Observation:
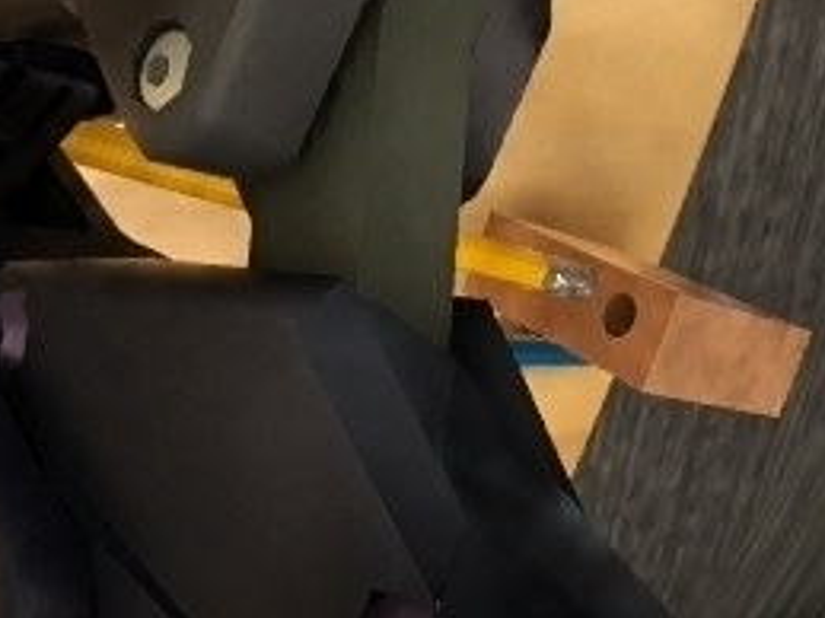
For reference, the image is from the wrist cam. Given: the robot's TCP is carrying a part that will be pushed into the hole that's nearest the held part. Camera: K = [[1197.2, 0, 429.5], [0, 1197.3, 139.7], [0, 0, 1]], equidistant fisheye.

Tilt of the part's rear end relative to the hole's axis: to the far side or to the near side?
near side
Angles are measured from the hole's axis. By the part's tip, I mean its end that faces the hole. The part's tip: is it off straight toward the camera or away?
Away, by 4°.
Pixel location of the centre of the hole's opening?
x=619, y=315
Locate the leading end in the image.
x=582, y=283
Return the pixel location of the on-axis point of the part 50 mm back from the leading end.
x=400, y=233
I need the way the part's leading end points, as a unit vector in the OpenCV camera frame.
[0.73, 0.26, 0.63]
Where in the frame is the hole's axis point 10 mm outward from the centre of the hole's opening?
x=586, y=306
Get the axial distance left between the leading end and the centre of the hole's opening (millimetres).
10.0 mm
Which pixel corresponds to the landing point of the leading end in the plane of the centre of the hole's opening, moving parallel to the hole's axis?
x=615, y=292
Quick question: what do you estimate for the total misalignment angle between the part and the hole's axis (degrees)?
4°
